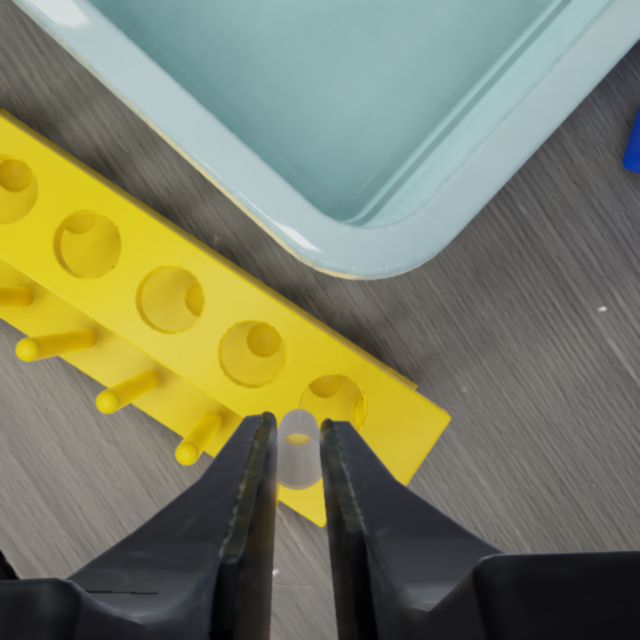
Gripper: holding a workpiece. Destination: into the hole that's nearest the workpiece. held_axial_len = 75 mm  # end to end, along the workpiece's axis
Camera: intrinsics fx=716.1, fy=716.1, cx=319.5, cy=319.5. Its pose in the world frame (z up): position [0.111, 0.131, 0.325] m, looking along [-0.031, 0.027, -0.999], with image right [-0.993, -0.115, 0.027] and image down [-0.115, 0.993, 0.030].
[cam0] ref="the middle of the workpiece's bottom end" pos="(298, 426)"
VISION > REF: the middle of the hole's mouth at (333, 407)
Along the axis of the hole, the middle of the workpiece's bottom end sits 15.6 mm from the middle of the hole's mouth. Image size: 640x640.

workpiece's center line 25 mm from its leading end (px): (298, 434)
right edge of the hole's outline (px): (366, 407)
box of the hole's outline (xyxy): [300, 374, 366, 440]
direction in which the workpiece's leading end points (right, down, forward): [-0.03, 0.06, 1.00]
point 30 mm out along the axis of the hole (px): (338, 423)
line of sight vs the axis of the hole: 9 deg
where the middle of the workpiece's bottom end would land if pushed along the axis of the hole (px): (298, 418)
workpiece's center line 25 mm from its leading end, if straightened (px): (298, 443)
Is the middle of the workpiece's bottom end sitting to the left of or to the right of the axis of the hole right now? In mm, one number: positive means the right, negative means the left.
-11
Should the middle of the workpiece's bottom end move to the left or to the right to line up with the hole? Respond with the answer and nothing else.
right
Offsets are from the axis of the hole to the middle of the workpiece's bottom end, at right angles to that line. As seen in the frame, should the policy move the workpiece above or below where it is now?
Above
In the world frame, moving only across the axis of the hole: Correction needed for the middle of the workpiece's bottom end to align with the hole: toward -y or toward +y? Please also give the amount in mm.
5 mm -y
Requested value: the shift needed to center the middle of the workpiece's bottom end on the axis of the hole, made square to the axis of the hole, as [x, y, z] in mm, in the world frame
[-10.9, -4.7, 0.0]
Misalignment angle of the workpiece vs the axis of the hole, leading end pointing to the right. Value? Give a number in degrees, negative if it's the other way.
0
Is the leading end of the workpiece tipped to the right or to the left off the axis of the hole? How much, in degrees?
0 deg
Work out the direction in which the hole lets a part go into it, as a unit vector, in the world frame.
[0.00, 0.00, -1.00]
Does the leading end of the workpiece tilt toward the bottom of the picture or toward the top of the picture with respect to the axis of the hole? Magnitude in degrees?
5 deg down
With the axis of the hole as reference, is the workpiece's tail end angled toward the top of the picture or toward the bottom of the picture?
up
